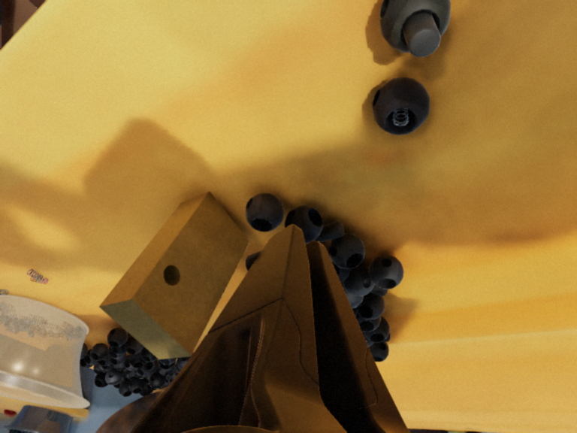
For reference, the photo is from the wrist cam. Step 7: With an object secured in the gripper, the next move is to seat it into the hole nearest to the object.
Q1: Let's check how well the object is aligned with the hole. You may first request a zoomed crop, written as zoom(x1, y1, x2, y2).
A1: zoom(110, 170, 270, 330)
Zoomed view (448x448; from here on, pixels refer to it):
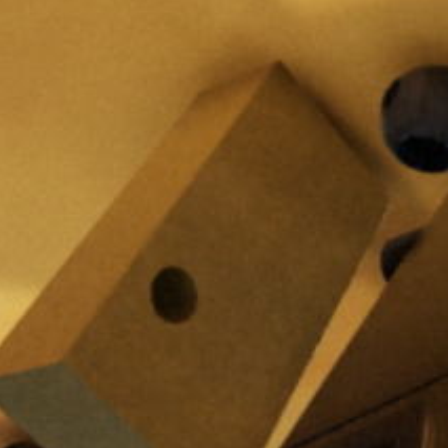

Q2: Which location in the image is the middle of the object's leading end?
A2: [398, 269]

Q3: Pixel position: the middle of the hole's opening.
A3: [174, 294]

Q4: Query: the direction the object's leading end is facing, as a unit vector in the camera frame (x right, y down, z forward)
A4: [-0.82, 0.34, 0.46]

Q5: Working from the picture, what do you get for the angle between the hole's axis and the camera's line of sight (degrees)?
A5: 40

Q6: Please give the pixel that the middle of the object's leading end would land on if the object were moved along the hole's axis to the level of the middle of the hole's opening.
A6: [159, 326]

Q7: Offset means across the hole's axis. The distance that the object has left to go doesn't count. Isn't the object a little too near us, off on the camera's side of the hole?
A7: Yes

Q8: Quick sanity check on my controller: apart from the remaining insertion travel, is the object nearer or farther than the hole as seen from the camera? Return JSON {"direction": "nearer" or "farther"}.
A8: {"direction": "nearer"}

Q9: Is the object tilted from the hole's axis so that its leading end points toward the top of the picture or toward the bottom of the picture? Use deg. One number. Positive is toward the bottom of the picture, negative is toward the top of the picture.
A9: 5

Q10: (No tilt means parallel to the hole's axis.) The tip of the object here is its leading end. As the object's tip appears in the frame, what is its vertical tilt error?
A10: Tip tilted down
